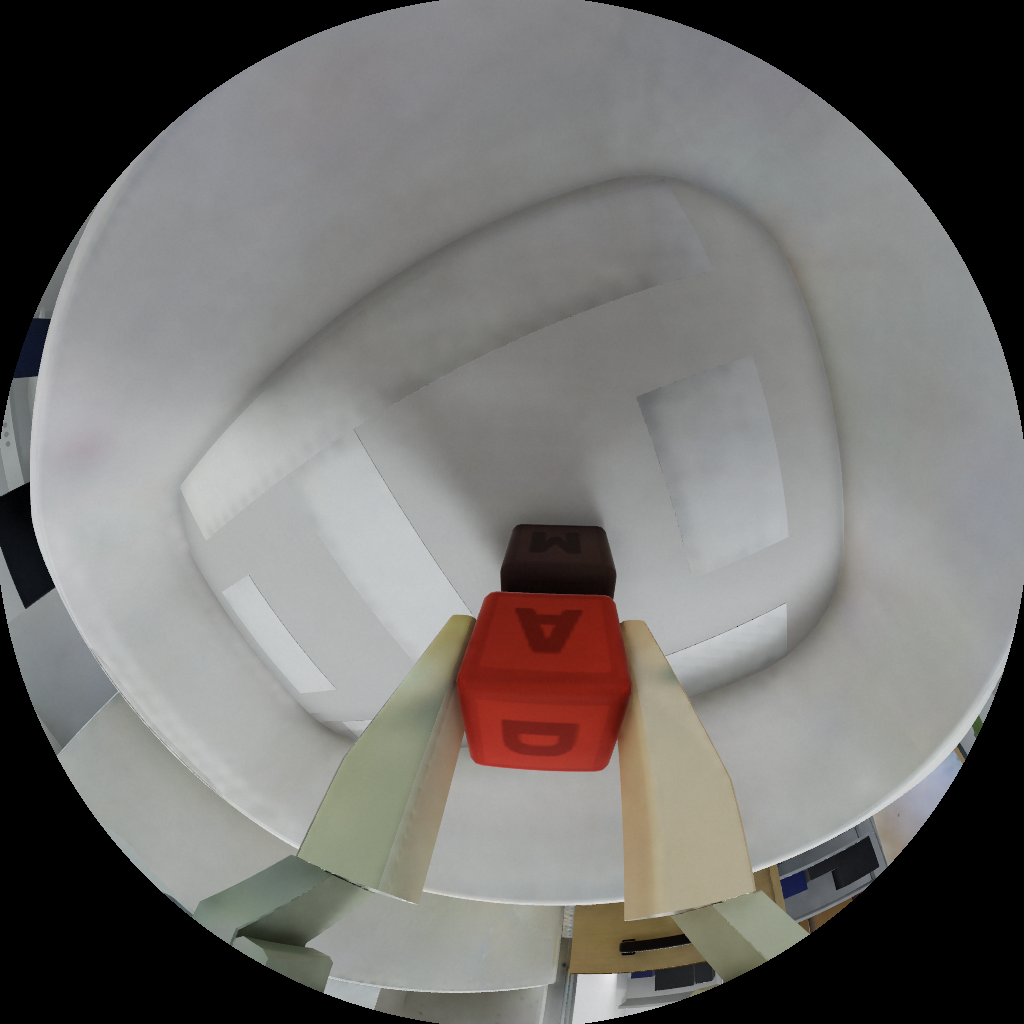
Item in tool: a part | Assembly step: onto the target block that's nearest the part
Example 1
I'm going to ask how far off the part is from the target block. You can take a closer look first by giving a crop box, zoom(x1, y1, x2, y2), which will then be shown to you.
zoom(480, 510, 740, 770)
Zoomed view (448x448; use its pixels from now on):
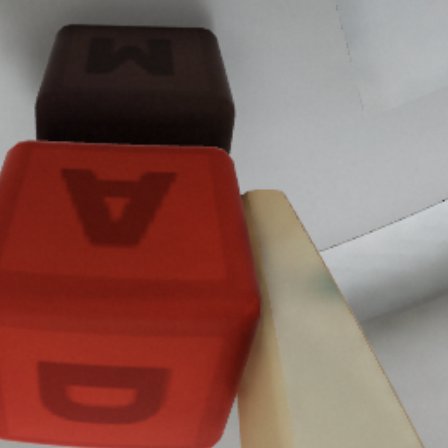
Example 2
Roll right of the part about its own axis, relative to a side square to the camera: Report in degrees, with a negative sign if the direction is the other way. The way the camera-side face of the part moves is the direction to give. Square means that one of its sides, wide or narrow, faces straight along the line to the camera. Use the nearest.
-1
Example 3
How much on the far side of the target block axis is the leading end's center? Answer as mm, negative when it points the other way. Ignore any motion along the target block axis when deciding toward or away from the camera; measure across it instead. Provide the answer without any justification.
1
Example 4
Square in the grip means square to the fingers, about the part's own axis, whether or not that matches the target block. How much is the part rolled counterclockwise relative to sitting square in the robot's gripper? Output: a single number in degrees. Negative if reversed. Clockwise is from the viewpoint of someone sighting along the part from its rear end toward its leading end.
0
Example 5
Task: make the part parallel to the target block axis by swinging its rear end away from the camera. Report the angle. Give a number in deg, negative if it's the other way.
1
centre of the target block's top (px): (131,186)
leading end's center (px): (117,222)
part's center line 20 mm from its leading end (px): (111,312)
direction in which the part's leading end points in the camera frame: [0.12, -0.34, 0.93]
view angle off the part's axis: 40°
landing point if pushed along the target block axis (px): (119,188)
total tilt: 1°
